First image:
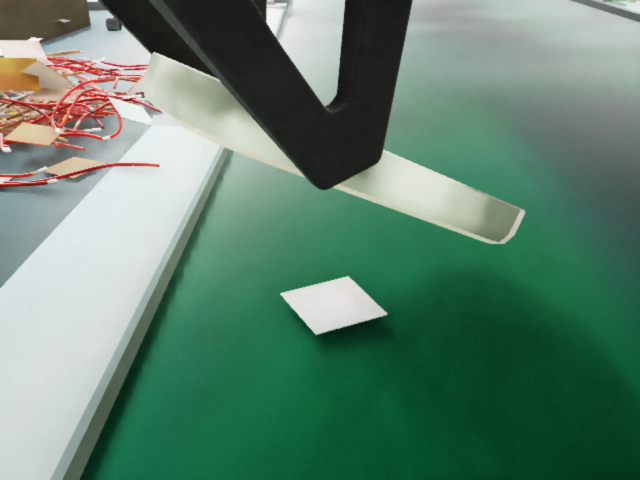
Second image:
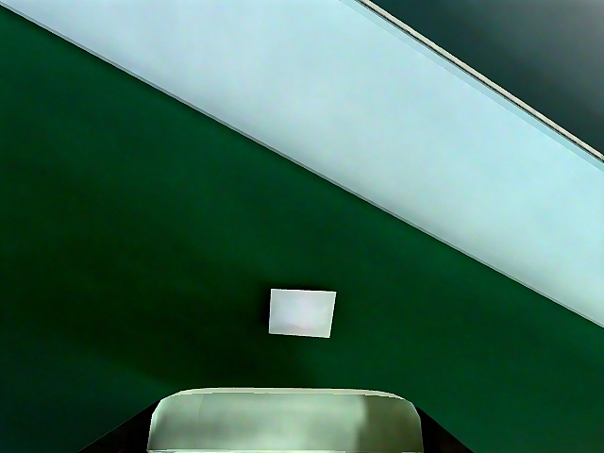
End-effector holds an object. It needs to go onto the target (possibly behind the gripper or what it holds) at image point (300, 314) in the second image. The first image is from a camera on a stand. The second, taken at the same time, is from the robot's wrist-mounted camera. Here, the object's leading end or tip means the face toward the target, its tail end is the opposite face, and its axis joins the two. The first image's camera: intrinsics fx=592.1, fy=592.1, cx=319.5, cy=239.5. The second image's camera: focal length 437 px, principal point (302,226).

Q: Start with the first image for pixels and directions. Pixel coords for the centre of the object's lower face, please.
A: (334,177)
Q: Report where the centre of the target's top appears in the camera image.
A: (332,303)
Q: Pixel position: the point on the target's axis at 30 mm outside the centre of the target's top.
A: (332,206)
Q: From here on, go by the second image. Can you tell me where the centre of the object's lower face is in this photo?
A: (287,411)
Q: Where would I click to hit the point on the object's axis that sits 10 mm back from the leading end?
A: (286,451)
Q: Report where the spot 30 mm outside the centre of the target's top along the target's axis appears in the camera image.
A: (294,386)
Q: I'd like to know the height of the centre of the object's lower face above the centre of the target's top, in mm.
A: 38.8 mm
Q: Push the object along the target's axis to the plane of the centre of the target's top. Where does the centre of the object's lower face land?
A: (296,313)
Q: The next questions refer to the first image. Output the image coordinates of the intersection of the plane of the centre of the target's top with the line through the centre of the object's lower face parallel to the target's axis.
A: (334,305)
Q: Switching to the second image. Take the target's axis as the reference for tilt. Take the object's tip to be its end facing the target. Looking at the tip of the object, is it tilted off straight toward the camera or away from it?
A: Toward
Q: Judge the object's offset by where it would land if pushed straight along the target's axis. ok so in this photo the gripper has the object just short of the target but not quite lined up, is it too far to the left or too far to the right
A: too far to the left
